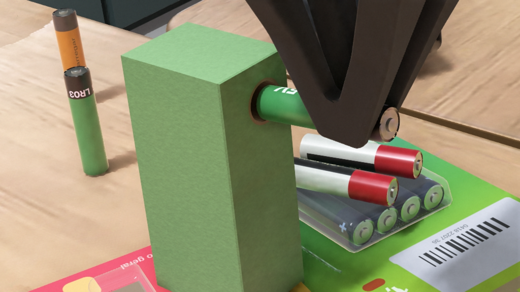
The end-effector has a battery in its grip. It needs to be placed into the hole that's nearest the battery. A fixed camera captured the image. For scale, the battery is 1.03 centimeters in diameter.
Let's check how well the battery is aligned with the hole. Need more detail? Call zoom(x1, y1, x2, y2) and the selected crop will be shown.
zoom(230, 50, 330, 150)
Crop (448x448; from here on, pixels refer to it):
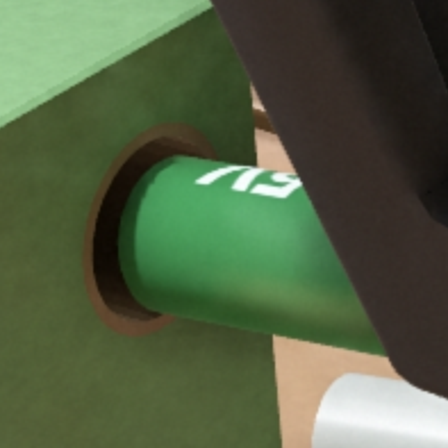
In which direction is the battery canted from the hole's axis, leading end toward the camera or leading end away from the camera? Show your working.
If it were straight, the battery would be seen about 53° from end-on
It's seen about 50° from end-on
Its tail end leans 53 - 50 = 3° toward the camera, so its leading end points away from the camera
Answer: away
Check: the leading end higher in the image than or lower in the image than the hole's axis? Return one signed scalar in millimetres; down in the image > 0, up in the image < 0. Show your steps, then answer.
Leading end at (164, 232), hole at (155, 229)
Gap along the axis ≈ 0.5 mm
Pushed straight in, it lands at (158, 231)
Its miss has a component of 0.6 px down in the image
Scale that way ≈ 15.4 px/mm
Offset = 0.6 / 15.4 = 0.0 mm
Answer: 0.0
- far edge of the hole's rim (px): (210, 245)
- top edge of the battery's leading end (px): (182, 155)
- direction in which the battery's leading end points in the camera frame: [-0.75, -0.16, 0.64]
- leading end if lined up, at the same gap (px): (160, 231)
